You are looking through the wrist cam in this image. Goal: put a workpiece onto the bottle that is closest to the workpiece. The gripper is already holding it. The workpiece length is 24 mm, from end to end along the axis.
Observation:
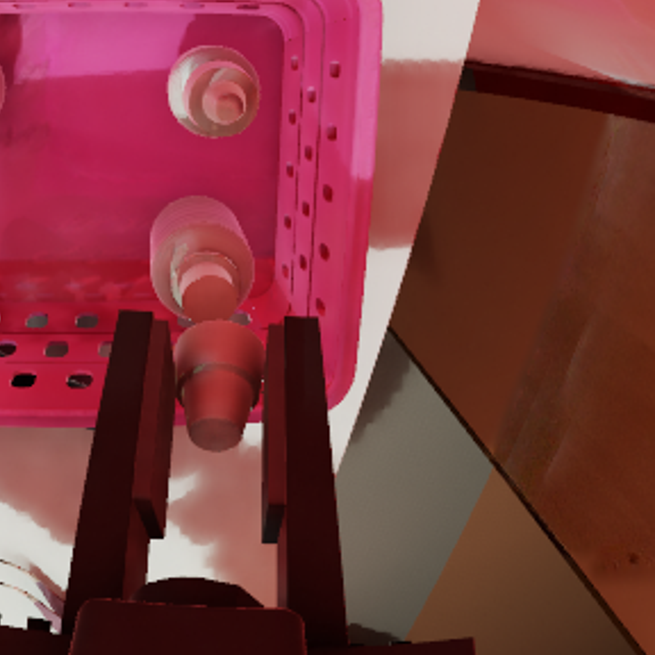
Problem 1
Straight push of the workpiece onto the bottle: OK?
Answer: No. Swing the workpiece's tail end 10 degrees right and 11 degrees toward the camera, pivoting on its leading end. Then guide it straight on.
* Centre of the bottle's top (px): (209, 301)
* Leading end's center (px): (220, 354)
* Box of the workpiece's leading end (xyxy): [174, 318, 265, 387]
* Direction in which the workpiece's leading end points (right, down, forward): [-0.02, -0.45, 0.89]
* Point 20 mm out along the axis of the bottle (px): (217, 335)
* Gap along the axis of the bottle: 29.7 mm
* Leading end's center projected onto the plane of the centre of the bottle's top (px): (208, 301)
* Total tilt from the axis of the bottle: 15 degrees
